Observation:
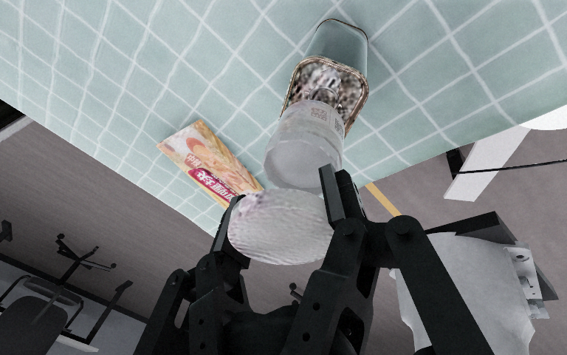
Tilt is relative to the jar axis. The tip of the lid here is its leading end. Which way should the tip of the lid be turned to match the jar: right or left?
Right
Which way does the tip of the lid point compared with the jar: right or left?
Left
